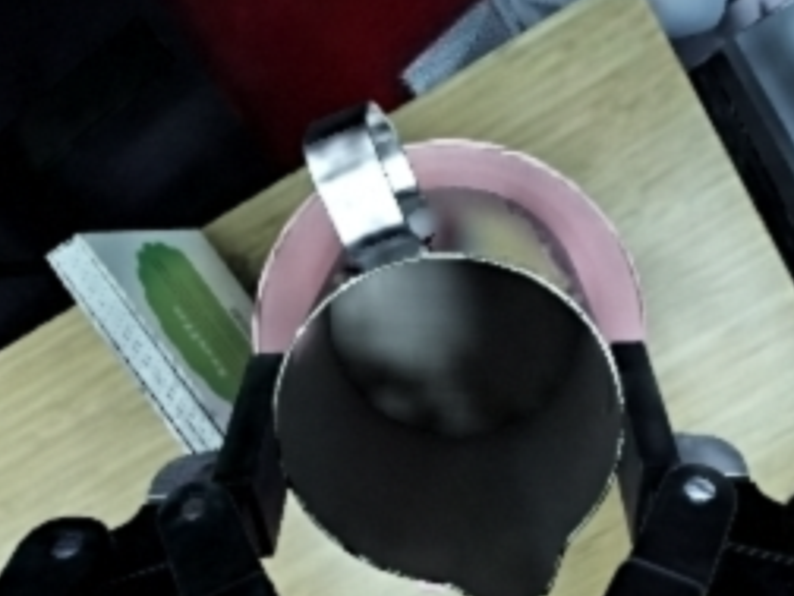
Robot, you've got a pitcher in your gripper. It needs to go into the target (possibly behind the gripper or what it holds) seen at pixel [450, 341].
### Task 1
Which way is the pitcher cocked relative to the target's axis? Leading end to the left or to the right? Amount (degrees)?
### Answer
1° left

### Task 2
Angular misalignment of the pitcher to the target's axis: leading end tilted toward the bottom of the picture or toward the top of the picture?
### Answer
Up

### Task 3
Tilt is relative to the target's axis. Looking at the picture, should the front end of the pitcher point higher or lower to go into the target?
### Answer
lower

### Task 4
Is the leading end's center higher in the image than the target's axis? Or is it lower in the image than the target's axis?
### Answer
Higher

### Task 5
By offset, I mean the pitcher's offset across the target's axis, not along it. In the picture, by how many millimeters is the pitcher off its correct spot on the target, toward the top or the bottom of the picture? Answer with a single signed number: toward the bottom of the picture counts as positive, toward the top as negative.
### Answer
-9.3 mm

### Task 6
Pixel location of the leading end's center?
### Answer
[454, 317]

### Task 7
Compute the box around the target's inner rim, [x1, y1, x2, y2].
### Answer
[258, 146, 642, 524]

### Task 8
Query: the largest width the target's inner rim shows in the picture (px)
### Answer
385

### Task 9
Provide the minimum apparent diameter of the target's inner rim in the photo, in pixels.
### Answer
376

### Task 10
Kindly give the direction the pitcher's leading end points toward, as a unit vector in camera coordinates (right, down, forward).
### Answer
[-0.01, -0.28, 0.96]

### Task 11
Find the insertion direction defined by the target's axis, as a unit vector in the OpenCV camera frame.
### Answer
[0.01, -0.14, 0.99]

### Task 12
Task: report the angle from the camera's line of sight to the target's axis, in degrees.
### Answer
9

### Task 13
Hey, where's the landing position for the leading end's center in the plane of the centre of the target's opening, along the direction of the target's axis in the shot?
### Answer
[455, 312]

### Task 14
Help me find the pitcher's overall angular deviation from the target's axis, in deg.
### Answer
8
